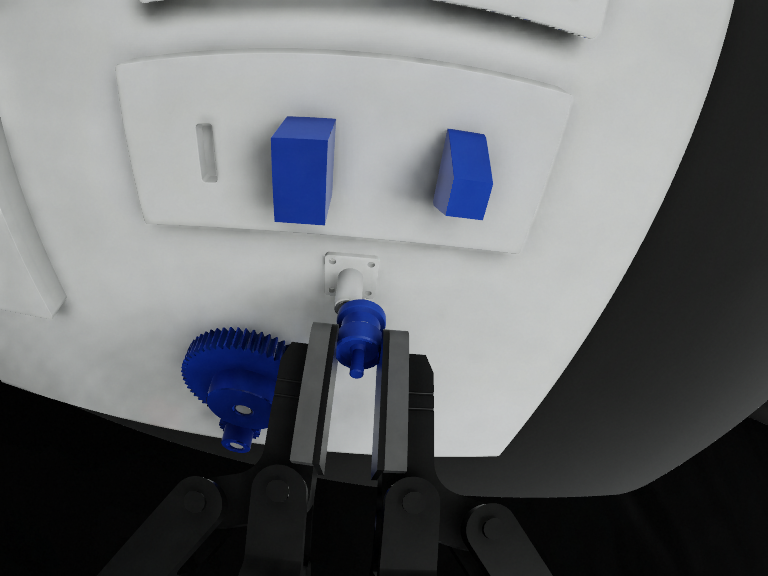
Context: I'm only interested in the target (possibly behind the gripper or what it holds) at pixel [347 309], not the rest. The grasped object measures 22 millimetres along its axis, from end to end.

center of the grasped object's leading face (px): [361, 317]
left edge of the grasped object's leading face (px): [337, 314]
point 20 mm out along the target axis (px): [342, 362]
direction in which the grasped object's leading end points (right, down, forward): [0.02, -0.60, 0.80]
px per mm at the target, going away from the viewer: 2.3
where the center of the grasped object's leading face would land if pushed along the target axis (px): [362, 311]
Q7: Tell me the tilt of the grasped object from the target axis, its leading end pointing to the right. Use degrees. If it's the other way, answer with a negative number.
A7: 1
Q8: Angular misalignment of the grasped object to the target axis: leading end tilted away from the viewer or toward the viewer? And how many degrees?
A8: 5° away
